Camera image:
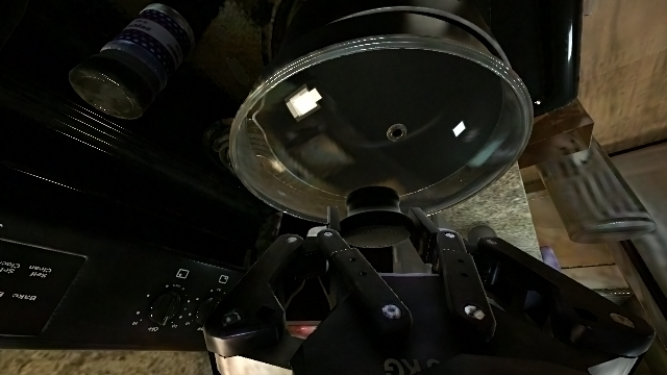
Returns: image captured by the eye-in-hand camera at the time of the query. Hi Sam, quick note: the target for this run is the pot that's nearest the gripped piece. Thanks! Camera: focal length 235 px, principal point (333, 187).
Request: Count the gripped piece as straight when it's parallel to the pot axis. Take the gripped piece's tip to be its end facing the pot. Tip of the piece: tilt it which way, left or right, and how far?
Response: 3° to the right

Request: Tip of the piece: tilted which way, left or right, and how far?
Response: 3° to the left

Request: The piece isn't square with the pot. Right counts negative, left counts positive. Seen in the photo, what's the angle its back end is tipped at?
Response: -3°

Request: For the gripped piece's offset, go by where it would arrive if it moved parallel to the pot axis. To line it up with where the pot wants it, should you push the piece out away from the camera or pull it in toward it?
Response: Push out

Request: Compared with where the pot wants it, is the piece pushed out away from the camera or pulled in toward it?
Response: Pulled in

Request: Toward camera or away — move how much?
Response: 8 mm away from the camera.

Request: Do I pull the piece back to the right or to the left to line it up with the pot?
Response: right

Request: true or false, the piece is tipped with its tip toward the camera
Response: true

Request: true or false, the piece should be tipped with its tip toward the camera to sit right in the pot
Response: false
